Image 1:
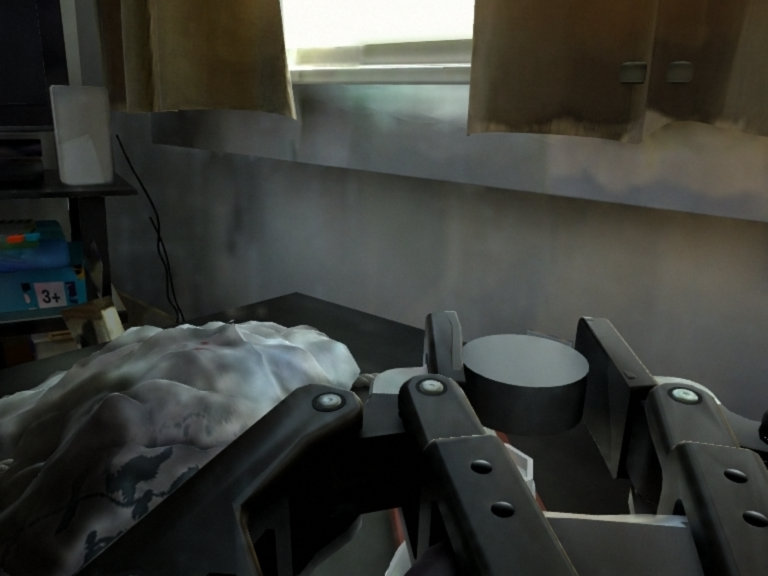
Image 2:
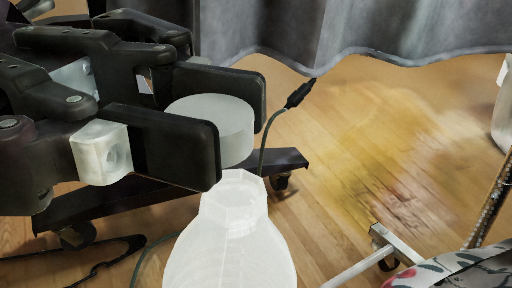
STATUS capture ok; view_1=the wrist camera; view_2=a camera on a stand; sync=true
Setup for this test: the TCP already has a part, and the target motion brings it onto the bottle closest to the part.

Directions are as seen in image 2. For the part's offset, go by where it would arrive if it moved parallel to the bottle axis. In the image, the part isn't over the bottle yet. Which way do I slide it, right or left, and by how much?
Right, 9.0 mm

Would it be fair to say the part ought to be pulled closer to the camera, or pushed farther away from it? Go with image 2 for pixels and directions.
pushed

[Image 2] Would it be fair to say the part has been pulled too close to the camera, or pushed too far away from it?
pulled

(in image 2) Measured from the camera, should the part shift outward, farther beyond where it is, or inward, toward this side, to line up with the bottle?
Outward

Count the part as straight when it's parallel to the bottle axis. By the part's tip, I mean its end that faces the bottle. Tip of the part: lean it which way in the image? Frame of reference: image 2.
Left

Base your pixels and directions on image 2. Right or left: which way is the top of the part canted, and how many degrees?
Left, 2 degrees

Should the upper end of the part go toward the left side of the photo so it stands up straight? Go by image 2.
No
